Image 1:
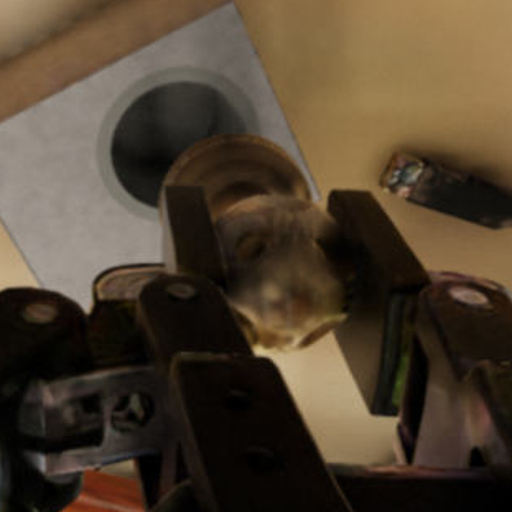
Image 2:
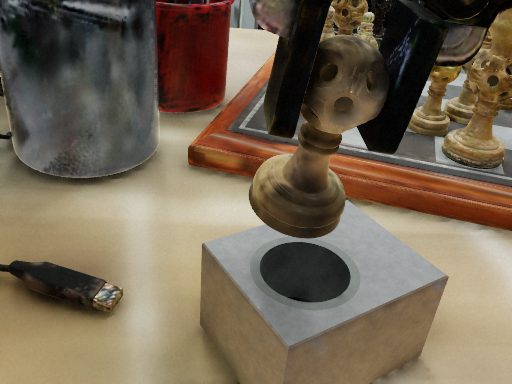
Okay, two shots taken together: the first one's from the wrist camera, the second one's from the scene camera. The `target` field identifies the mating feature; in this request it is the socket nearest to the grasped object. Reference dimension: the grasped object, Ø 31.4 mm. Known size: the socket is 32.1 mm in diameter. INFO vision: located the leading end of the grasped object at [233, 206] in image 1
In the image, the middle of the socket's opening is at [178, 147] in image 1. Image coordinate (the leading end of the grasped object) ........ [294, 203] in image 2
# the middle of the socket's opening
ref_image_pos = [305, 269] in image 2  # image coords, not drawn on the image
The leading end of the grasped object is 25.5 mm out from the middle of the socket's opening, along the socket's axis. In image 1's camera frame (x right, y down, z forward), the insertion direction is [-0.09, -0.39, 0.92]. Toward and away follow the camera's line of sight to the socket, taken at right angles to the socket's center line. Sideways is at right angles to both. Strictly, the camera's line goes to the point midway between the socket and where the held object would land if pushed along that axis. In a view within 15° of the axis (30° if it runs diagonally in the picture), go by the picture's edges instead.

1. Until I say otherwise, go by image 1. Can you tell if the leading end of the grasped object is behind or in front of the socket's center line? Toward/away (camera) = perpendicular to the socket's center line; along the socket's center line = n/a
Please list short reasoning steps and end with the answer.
Image 1: leading end at [233, 206], socket at [178, 147]
Image 2: leading end at [294, 203], socket at [305, 269]
Let g be the gap along the axis, d the offset away from image 1's camera, and s the offset to the right in image 1
s ≈ 3.4 mm
In image 1 it looks 16.4 mm out along the axis: 0.43 g + 0.9 d - 0.02 s = 16.4
In image 2 it looks 20.7 mm out along the axis: 0.77 g + 0.43 d - 0.47 s = 20.7
Solving: g = 25.6 mm, d = 6.1 mm
Answer: behind

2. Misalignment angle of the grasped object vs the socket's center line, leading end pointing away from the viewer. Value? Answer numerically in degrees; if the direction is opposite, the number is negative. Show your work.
If it were straight, the grasped object would be seen about 30° from end-on
It's seen about 17° from end-on
Its rear end leans 30 - 17 = 13° toward the viewer, so its leading end points away from the viewer
Answer: 13
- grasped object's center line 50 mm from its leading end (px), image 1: [279, 283]
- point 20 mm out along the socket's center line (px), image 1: [199, 181]
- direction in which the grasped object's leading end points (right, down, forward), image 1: [0.04, -0.21, 0.98]
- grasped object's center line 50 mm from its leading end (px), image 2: [345, 70]
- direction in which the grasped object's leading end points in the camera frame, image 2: [-0.22, 0.72, 0.66]
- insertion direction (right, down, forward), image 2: [-0.08, 0.85, 0.52]
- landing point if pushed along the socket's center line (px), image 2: [286, 263]
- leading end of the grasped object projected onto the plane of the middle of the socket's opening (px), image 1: [203, 160]
